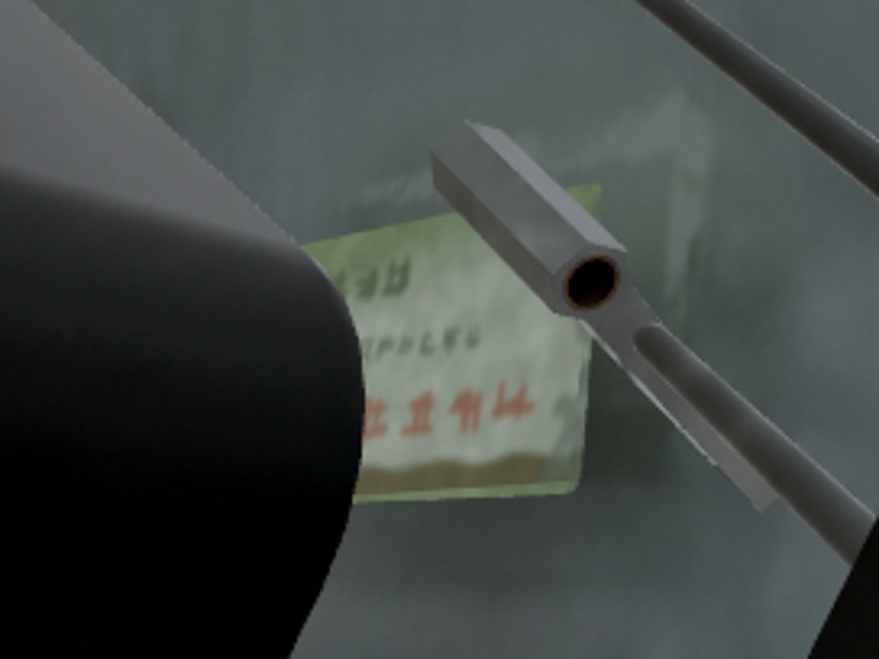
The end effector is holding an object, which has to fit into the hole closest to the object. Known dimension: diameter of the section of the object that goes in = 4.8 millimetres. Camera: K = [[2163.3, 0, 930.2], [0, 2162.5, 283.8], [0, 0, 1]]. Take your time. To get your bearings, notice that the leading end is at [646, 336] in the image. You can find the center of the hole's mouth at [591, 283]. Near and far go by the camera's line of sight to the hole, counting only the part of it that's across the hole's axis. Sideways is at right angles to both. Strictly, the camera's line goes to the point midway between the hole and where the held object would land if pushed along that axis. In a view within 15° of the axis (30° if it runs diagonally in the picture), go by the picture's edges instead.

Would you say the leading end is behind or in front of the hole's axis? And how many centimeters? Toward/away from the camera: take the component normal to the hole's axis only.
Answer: 0.03 cm in front
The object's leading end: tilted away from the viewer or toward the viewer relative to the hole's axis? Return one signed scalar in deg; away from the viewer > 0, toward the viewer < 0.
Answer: 13
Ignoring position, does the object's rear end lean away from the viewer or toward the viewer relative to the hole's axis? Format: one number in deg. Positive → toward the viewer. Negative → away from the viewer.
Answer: 13
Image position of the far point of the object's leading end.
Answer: [658, 348]
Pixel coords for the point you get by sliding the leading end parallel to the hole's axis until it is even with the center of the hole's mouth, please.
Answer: [591, 281]
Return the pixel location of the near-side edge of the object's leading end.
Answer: [635, 325]
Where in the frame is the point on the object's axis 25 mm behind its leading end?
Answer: [725, 411]
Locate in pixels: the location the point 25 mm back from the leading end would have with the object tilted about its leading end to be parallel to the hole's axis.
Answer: [751, 441]
